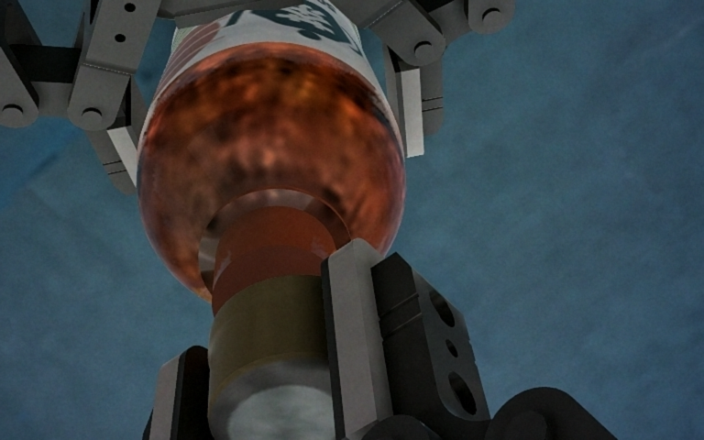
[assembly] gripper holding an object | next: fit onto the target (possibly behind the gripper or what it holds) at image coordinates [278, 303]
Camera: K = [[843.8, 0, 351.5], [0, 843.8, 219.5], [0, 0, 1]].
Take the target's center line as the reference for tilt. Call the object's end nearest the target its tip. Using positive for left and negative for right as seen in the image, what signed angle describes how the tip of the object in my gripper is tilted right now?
-2°

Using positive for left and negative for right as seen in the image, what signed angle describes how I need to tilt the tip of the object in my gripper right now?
2°

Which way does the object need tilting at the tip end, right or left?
Left

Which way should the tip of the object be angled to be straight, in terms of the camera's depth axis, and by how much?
Away from the camera, 12°

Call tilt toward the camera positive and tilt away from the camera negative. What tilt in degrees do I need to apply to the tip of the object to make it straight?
-12°

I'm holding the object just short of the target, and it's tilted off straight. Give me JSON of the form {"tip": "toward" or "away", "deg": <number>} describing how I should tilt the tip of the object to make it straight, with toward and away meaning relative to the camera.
{"tip": "away", "deg": 12}

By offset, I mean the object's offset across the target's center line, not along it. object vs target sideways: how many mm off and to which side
3 mm, right

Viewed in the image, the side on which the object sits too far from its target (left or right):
Right

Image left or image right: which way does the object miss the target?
Image right

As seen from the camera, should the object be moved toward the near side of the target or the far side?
far

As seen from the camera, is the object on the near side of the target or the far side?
near

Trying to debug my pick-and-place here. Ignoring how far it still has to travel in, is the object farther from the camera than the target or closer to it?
Closer
